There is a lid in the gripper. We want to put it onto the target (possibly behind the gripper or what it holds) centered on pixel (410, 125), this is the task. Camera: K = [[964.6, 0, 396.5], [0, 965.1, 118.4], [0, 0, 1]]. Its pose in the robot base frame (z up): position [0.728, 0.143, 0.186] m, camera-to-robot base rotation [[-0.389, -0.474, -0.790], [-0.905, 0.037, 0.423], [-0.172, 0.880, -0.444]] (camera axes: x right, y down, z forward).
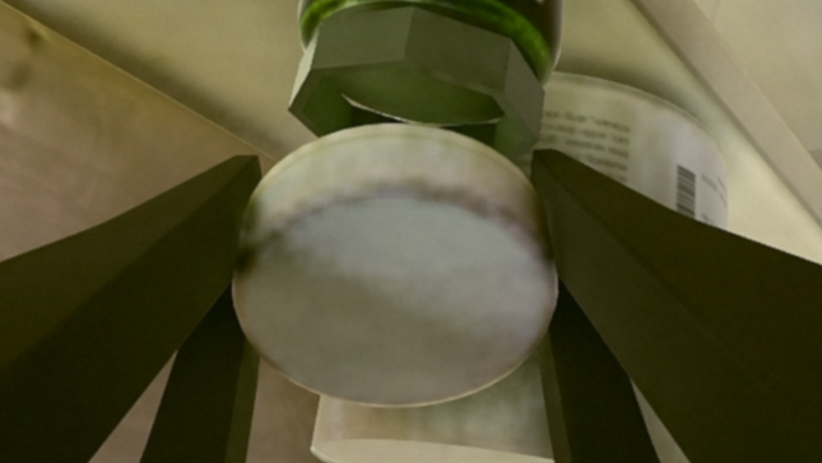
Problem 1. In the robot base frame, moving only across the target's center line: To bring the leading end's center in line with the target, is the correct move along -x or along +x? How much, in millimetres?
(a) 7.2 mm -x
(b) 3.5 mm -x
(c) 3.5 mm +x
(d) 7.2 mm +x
c

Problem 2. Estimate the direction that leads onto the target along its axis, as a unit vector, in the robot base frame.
[0.00, 0.00, -1.00]

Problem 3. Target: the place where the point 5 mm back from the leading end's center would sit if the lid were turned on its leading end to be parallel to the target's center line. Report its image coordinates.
[386, 290]

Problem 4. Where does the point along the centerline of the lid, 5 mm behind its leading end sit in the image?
[394, 279]

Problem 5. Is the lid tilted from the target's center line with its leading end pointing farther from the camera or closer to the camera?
Farther

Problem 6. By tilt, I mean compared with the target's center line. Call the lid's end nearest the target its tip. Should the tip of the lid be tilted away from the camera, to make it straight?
No

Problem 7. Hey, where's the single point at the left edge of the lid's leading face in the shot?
[239, 229]

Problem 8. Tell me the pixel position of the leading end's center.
[394, 244]

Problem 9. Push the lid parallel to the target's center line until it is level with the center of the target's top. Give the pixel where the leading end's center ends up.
[413, 140]

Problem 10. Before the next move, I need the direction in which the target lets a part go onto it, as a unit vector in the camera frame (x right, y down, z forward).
[0.17, -0.88, 0.44]

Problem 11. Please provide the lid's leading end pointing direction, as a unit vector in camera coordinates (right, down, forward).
[0.00, -0.60, 0.80]

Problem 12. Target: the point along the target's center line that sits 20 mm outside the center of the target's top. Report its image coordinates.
[377, 304]

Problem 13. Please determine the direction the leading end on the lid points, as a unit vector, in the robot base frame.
[-0.35, 0.32, -0.88]

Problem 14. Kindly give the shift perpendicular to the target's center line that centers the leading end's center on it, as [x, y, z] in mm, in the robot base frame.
[3.5, -1.1, 0.0]

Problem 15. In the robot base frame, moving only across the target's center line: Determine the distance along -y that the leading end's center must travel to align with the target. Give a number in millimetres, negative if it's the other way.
1.1

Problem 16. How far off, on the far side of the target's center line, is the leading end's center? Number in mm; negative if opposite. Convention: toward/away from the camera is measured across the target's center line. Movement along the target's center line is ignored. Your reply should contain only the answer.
3.7

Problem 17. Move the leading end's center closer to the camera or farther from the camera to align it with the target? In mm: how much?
Closer, 3.7 mm

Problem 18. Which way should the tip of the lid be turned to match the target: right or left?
Right

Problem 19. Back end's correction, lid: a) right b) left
b
